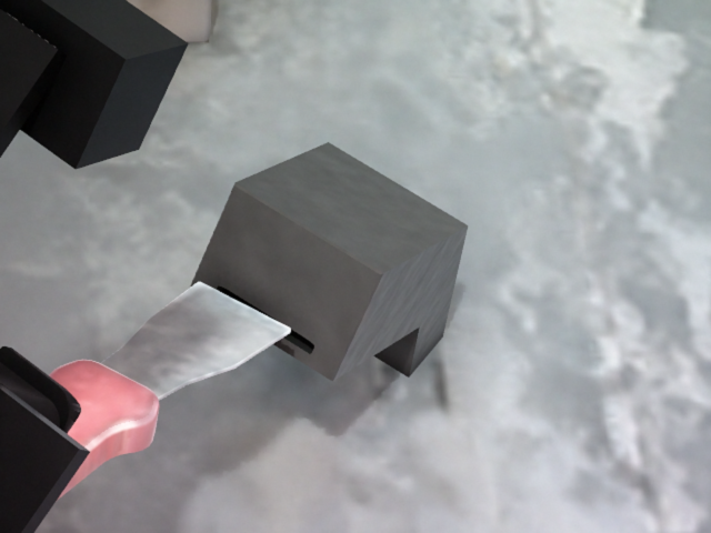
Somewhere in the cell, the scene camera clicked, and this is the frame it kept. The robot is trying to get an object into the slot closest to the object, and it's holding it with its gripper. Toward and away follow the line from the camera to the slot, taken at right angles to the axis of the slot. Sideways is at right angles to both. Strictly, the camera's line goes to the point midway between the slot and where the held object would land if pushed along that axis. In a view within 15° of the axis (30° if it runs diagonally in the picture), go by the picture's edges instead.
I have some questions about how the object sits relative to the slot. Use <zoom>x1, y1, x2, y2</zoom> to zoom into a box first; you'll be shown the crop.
<zoom>20, 90, 410, 480</zoom>
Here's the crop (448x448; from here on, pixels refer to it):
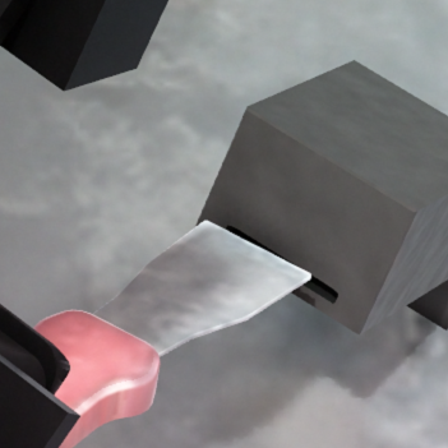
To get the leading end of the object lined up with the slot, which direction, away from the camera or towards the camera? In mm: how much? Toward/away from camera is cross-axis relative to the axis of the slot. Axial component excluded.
5.3 mm away
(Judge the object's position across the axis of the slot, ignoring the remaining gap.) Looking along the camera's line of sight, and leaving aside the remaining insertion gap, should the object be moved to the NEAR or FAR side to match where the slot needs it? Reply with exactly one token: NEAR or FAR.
FAR
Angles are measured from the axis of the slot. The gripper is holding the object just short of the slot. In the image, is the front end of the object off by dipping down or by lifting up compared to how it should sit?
up
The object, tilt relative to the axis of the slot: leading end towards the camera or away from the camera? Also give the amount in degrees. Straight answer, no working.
9° towards
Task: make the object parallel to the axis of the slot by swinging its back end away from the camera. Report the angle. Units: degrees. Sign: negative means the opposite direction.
-9
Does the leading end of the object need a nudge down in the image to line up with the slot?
yes
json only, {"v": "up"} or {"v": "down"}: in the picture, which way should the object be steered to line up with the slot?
{"v": "down"}
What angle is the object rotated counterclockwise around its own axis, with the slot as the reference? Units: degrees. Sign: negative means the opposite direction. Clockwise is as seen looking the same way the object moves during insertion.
7
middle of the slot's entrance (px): [280, 263]
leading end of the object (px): [259, 248]
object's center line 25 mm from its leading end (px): [198, 290]
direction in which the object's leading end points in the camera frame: [0.49, -0.35, 0.79]
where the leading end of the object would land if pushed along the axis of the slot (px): [287, 233]
